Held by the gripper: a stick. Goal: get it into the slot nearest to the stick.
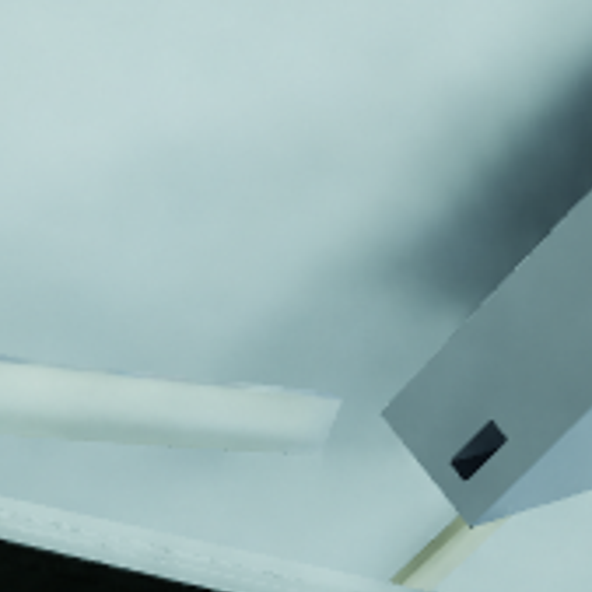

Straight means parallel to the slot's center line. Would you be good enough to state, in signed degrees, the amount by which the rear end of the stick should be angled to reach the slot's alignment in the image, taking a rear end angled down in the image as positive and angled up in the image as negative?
+9°

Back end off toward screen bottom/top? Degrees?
Toward screen top, 9°

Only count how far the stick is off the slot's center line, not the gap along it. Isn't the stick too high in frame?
Yes

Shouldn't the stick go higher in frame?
No

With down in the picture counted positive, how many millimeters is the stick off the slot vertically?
-7 mm

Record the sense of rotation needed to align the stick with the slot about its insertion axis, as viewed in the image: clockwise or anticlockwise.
clockwise

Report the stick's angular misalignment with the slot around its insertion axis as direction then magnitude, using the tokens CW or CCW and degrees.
CCW 26

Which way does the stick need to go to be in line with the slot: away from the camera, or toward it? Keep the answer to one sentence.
It needs to go away from the camera.

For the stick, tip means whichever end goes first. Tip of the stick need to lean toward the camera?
Yes

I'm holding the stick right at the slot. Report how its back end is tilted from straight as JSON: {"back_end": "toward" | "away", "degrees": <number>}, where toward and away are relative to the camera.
{"back_end": "toward", "degrees": 7}

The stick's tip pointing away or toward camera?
away
